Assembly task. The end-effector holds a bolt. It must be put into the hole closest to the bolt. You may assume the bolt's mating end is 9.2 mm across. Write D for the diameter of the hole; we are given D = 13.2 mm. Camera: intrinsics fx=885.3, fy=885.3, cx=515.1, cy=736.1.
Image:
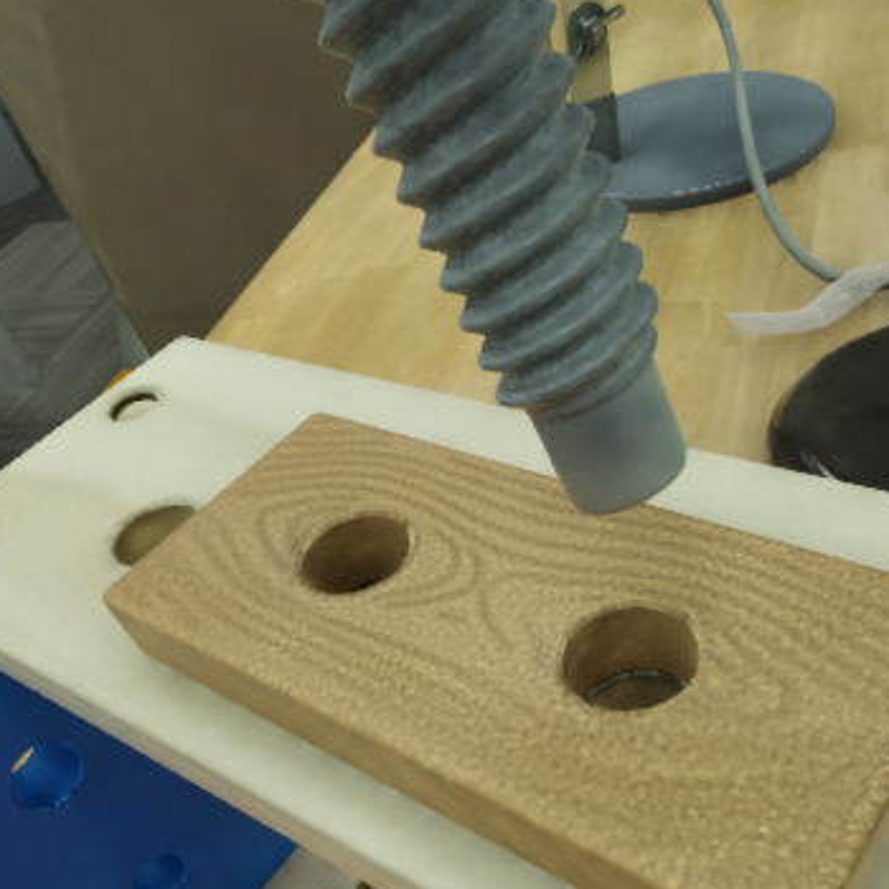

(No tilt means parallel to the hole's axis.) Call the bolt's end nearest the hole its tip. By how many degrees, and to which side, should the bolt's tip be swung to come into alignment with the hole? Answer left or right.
15 degrees, left
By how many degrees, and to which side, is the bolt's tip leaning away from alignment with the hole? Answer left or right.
15 degrees, right
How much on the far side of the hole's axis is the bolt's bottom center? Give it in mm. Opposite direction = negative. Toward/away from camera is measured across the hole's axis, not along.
-7.3
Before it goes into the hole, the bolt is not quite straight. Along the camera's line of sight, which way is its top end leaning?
Away from the camera
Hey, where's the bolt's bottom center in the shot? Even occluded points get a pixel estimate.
[630, 480]
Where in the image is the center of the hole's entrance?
[629, 653]
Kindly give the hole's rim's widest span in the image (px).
139 px
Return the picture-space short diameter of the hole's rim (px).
102 px
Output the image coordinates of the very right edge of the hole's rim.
[700, 644]
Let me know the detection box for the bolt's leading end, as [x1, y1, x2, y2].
[572, 443, 690, 519]
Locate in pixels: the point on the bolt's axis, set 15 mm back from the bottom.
[536, 260]
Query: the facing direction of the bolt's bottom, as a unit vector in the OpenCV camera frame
[0.44, 0.67, 0.60]
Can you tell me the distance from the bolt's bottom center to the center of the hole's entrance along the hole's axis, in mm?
25.2 mm
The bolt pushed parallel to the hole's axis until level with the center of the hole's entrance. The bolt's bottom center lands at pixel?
[654, 710]
